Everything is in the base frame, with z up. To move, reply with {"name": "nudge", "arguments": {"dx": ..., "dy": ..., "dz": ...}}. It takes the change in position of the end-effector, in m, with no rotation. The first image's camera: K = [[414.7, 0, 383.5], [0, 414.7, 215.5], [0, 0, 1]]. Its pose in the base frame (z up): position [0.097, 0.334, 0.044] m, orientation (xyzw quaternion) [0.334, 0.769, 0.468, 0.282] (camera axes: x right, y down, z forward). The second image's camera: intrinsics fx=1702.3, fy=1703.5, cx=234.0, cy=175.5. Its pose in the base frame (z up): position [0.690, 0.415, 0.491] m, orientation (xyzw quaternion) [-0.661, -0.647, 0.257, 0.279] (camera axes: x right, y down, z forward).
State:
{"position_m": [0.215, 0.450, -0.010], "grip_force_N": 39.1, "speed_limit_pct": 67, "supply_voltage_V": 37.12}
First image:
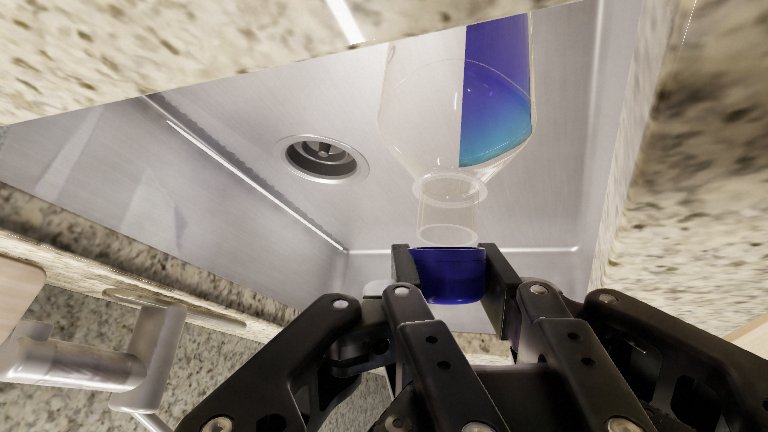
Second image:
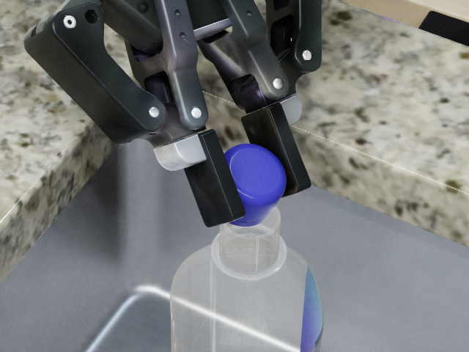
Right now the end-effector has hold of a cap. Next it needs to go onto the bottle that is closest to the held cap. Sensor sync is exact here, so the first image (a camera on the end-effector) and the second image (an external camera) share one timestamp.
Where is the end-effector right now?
[0.215, 0.450, -0.010]
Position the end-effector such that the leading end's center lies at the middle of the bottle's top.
{"name": "nudge", "arguments": {"dx": 0.005, "dy": 0.005, "dz": -0.008}}
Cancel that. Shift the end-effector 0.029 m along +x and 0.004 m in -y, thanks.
{"name": "nudge", "arguments": {"dx": 0.029, "dy": -0.004, "dz": 0.000}}
